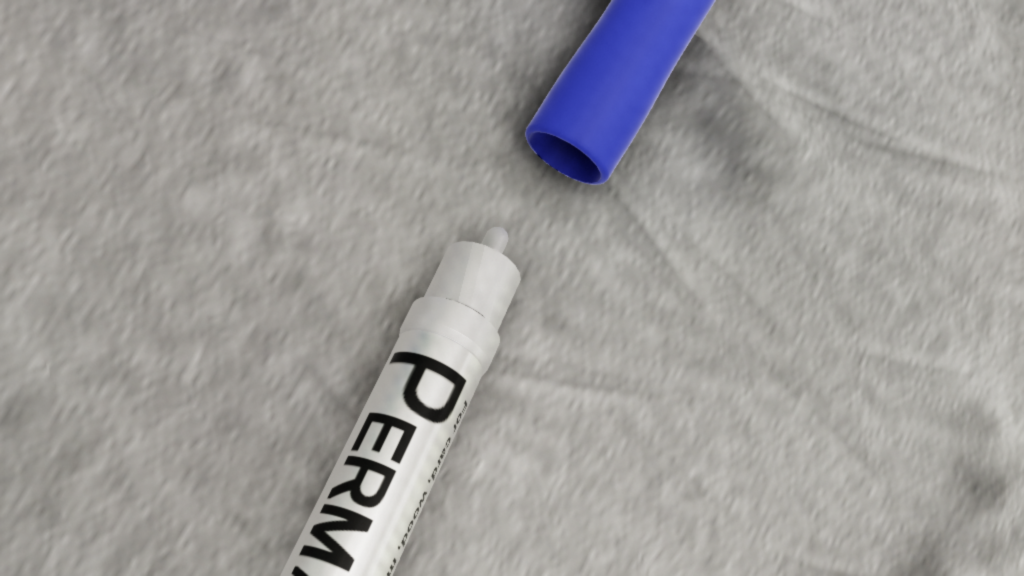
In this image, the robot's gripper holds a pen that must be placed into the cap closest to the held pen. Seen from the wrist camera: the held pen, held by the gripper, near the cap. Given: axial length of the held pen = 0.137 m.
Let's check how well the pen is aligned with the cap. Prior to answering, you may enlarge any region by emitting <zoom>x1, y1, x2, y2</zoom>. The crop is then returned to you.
<zoom>200, 40, 720, 560</zoom>
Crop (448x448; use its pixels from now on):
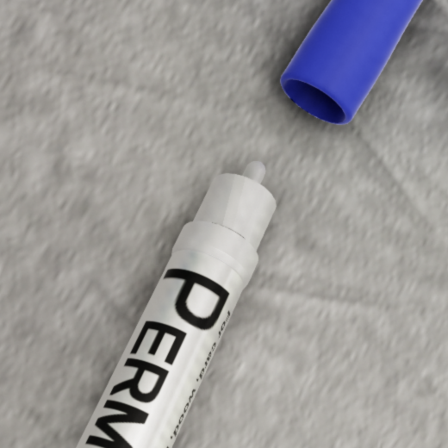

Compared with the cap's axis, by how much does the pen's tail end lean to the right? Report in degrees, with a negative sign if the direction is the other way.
+6
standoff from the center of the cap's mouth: 18.2 mm

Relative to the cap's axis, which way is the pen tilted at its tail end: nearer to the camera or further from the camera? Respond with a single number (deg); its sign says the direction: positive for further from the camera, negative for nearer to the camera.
-15

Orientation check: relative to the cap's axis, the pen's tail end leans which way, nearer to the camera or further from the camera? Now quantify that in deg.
nearer, 15°

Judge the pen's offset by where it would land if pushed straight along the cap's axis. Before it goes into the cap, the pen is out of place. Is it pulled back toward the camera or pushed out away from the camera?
Pulled back
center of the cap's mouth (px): (314, 101)

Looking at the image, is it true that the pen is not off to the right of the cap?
Yes

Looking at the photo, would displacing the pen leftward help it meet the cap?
No
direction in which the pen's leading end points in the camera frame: [0.36, -0.80, 0.48]
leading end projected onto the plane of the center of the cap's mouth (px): (307, 87)
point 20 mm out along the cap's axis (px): (262, 183)
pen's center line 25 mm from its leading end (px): (208, 270)
